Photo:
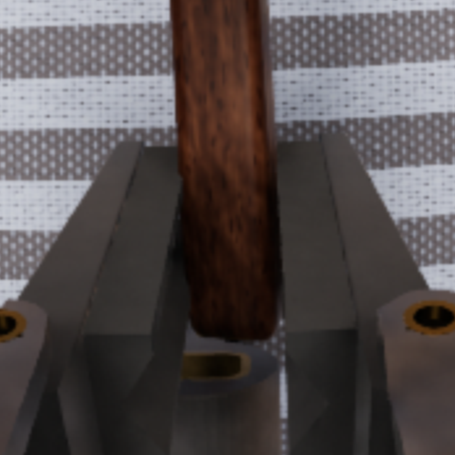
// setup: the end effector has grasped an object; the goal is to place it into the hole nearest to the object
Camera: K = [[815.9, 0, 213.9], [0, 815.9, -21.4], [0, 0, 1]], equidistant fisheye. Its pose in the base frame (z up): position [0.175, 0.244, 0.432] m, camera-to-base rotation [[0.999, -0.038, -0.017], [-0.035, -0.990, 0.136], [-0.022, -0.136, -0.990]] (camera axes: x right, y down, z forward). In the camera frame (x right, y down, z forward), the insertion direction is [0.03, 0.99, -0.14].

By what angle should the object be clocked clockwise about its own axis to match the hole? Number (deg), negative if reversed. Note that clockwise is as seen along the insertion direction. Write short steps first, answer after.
Across its leading end, its midline runs from (198, 330) to (277, 335)
Matched to the hole, that would run from (196, 334) to (278, 331)
So it's rolled about 14° clockwise
Final answer: -14
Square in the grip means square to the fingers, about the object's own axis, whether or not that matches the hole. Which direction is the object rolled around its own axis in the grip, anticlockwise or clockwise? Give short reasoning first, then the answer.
Across its leading end, its midline runs from (198, 330) to (277, 335)
Square in the fingers, that would run from (196, 334) to (278, 331)
So it's rolled about 13° clockwise
Final answer: clockwise
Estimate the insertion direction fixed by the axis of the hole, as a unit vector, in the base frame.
[0.00, -1.00, 0.00]
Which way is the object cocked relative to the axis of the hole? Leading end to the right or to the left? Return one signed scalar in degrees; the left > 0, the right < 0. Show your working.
Leading end at (237, 333)
50 mm back along its center line: (221, 34)
If it were straight, that would be at (226, 33)
The difference has a component of 6.6 px to the left
At about 6.3 px/mm, that's 6.6 / 6.3 = 1.0 mm
Its rear end leans asin(1.0 / 50) = 1° that way, so its leading end points to the right
Final answer: -1
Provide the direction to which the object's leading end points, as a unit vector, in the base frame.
[0.02, -0.99, -0.15]
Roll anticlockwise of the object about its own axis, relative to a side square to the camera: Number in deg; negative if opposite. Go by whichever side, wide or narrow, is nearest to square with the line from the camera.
-16
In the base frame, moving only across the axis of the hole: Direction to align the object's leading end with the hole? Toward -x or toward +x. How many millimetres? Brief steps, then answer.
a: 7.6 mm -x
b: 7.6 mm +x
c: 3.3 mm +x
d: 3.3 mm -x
Move to the right ≈ -7.6 mm, along [1.00, 0.00, -0.03]
Move further from the camera ≈ 0.1 mm, along [-0.03, 0.00, -1.00]
x: -7.6 × 1.0 + 0.1 × -0.03 = -7.6 mm
Final answer: a
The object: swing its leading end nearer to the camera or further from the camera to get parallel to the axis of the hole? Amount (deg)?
8° nearer
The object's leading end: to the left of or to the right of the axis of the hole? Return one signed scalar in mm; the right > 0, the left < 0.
7.6
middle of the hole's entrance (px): (192, 365)
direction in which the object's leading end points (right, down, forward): [0.05, 1.00, 0.01]
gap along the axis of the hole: 5.6 mm
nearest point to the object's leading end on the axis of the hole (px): (191, 334)
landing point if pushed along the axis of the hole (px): (238, 364)
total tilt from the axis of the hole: 9°
